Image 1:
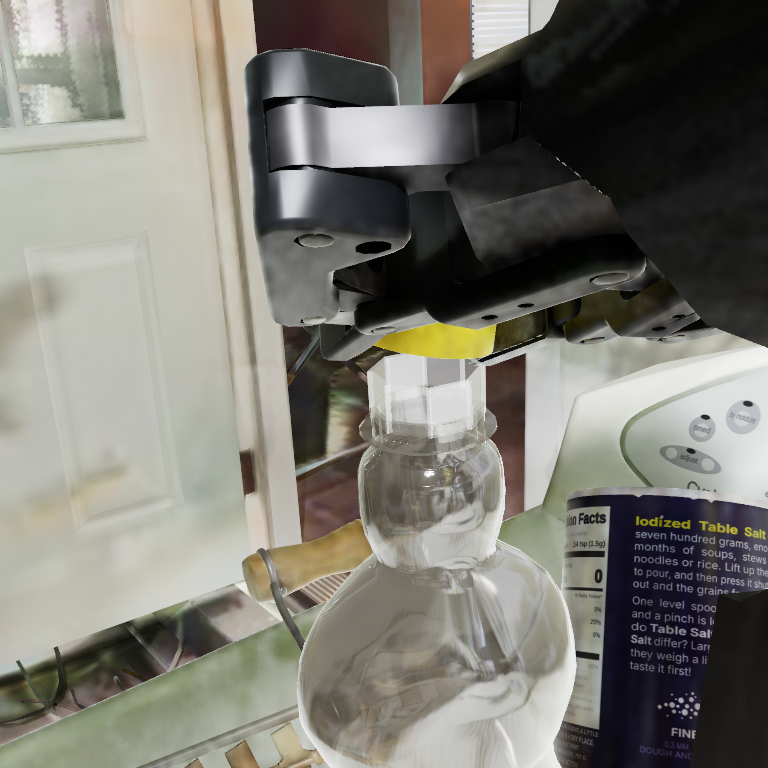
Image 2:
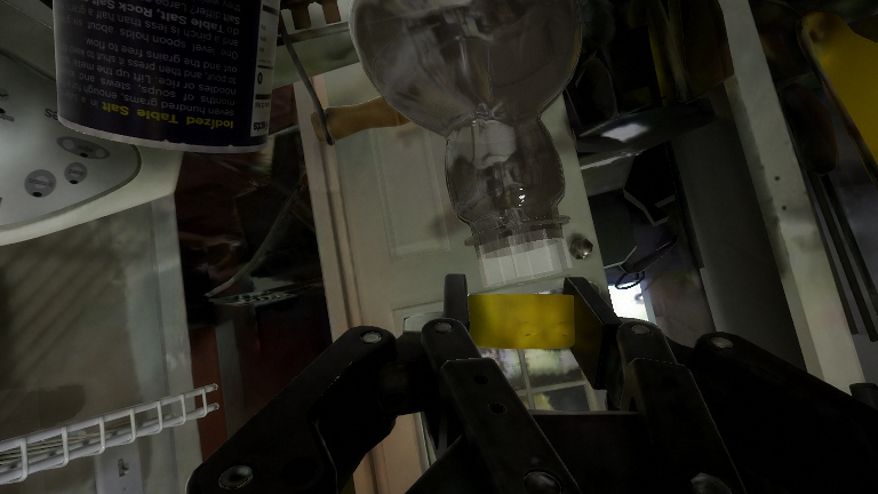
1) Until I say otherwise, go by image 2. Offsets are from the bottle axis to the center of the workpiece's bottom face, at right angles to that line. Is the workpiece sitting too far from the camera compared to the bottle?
Yes

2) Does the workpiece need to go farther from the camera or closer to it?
Closer to the camera, by 4.9 mm.

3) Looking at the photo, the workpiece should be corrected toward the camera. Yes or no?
Yes

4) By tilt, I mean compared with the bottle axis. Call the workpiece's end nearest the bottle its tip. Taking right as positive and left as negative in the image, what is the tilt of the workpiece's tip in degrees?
11°

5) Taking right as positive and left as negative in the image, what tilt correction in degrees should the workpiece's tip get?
-11°

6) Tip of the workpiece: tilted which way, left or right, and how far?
11° to the right

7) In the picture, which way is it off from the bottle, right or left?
left

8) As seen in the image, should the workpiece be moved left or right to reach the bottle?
Right

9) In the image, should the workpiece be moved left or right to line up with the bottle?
Right
